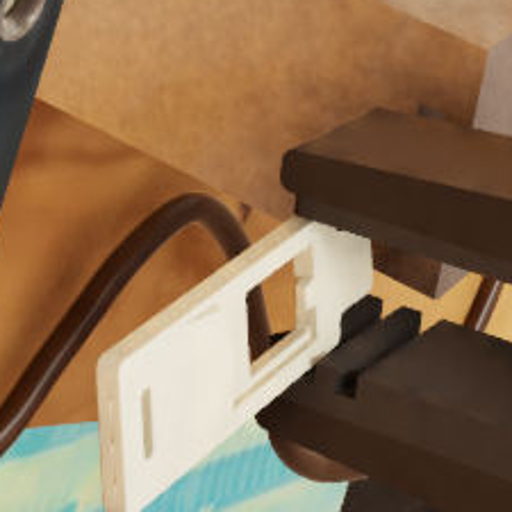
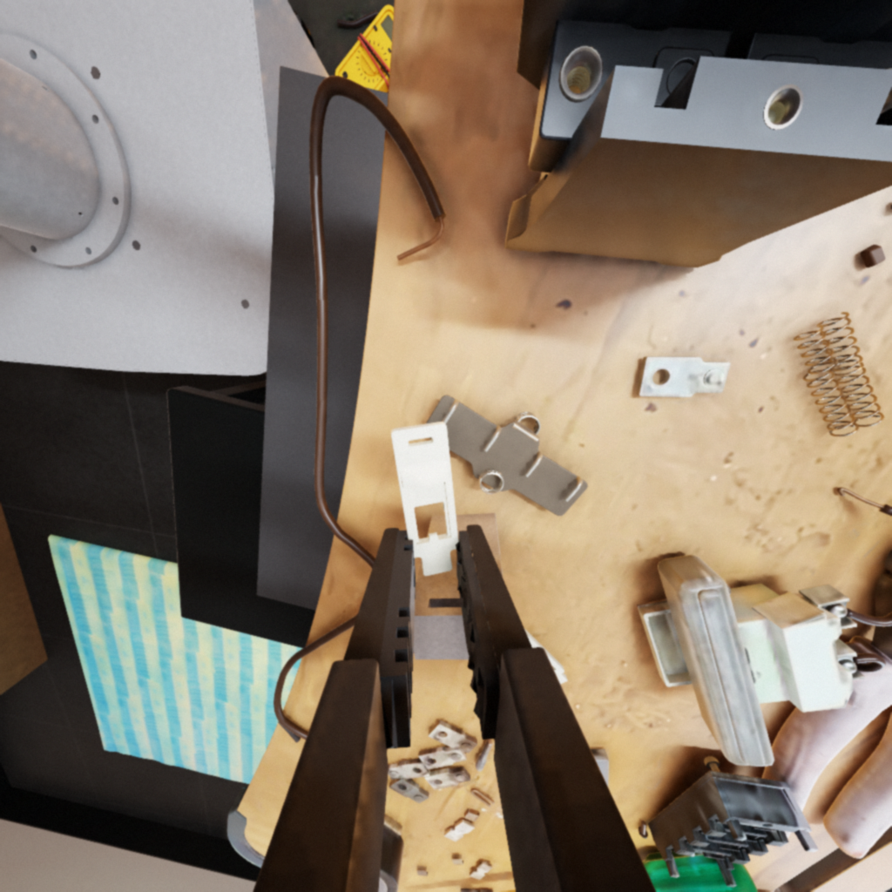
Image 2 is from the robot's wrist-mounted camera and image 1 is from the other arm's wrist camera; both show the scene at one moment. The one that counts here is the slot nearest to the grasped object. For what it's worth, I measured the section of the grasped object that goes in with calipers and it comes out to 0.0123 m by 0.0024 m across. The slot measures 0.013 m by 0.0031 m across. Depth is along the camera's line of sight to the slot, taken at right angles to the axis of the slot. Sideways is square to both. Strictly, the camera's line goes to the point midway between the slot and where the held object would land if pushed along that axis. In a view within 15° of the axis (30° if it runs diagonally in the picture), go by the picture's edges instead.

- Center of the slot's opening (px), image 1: (419, 172)
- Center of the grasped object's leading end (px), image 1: (360, 245)
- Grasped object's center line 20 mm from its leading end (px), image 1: (243, 336)
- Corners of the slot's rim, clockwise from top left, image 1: (418, 102), (447, 116), (420, 241), (392, 227)
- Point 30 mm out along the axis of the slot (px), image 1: (248, 298)
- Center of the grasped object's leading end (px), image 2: (437, 570)
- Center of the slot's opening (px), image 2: (452, 602)
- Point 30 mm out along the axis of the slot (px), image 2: (439, 505)
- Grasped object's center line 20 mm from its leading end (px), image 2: (428, 503)
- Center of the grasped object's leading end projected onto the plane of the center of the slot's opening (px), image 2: (442, 604)
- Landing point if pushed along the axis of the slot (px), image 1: (420, 200)
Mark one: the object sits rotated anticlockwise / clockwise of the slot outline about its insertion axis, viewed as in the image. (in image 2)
anticlockwise
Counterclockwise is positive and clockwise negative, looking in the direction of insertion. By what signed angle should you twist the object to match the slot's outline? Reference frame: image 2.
-16°
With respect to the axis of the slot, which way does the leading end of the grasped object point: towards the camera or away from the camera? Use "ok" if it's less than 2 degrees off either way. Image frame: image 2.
ok
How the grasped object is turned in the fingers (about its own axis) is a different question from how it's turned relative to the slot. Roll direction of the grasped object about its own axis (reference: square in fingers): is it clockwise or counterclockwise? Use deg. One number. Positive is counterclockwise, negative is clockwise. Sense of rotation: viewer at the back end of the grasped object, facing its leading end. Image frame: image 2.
7
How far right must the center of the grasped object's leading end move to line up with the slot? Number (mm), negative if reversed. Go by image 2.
2.7
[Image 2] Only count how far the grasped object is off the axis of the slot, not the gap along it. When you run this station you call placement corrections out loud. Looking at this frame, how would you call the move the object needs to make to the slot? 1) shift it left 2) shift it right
2
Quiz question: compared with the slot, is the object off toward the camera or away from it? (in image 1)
Away from it
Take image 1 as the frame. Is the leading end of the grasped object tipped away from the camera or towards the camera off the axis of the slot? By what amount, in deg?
1 degree away
